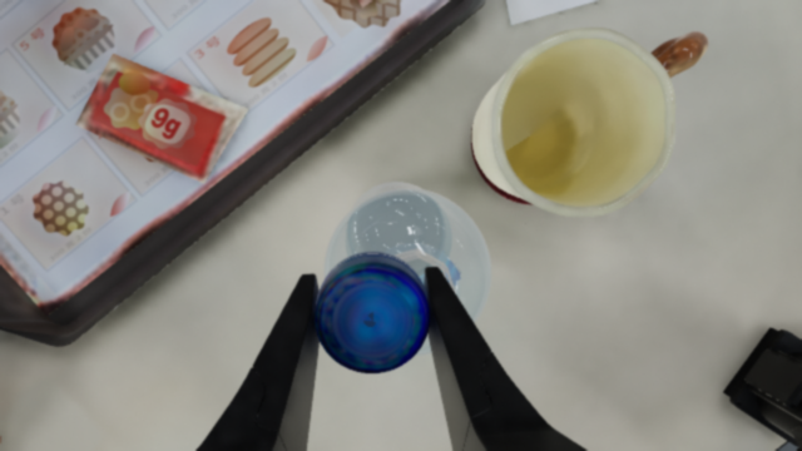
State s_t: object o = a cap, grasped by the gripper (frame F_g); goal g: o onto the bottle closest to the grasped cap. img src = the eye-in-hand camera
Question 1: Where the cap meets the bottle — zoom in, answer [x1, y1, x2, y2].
[260, 180, 510, 430]
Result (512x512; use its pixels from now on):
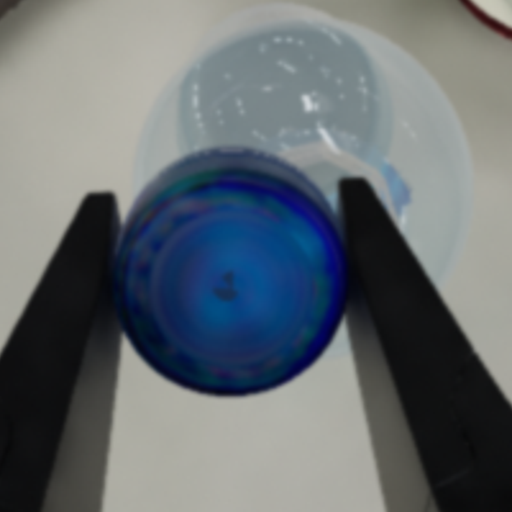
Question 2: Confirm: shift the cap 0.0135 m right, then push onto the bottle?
No. Swing the cap's rear end 3° up in the image, pivoting on its leading end. Then make that move, and guide it straight on.
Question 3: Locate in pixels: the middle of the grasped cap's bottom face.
(231, 253)
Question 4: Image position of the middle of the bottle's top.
(317, 237)
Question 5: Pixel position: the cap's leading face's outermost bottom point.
(231, 358)
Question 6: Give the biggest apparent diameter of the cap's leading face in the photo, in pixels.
221
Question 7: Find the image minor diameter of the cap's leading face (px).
212
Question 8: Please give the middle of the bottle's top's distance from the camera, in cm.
17.1 cm
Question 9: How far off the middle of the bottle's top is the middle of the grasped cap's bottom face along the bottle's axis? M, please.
Can't tell exactly when looking along the axis: roughly 0.0040 to 0.0220 m. A side view would help.
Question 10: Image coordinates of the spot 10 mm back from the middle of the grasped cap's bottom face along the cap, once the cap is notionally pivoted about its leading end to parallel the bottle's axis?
(230, 272)
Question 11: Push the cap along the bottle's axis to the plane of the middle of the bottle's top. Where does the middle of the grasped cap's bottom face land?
(232, 234)
